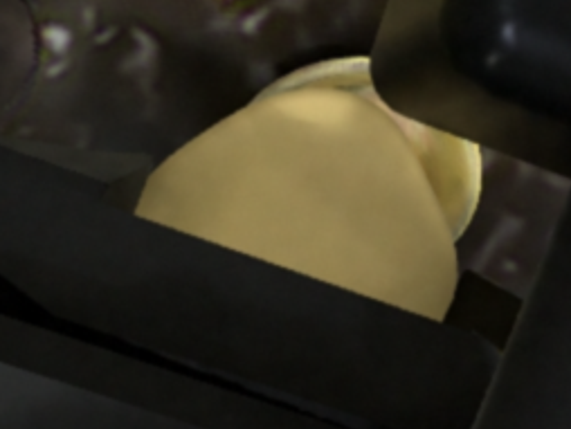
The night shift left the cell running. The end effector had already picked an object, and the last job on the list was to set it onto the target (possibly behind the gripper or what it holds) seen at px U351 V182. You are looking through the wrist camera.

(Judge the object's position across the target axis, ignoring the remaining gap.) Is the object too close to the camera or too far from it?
Too far

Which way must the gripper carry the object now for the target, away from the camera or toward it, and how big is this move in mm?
Toward the camera, 11.4 mm.

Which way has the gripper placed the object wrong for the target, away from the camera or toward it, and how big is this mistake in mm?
Away from the camera, 11.4 mm.

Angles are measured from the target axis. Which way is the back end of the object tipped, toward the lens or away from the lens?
Toward the lens

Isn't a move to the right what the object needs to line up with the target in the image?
Yes

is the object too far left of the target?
yes

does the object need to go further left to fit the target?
no
